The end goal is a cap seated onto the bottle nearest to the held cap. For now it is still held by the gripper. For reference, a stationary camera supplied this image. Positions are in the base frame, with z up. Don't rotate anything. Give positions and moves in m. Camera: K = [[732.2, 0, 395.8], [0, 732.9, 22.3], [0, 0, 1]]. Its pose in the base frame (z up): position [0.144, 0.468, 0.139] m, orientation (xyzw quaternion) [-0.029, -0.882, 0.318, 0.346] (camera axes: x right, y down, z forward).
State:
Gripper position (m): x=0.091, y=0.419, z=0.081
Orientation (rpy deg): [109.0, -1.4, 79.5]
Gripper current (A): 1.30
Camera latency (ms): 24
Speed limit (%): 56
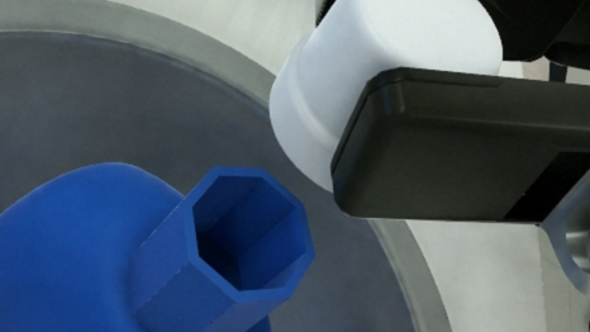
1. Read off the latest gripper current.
1.30 A
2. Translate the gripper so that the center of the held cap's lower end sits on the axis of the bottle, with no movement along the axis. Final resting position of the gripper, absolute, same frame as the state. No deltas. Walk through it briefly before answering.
Now at x=0.091, y=0.419, z=0.081
Move by x=0.011, y=0.010, z=0.000
x: 0.091 + 0.011 = 0.102
y: 0.419 + 0.010 = 0.429
z: 0.081 + 0.000 = 0.081
Final answer: x=0.102, y=0.429, z=0.081
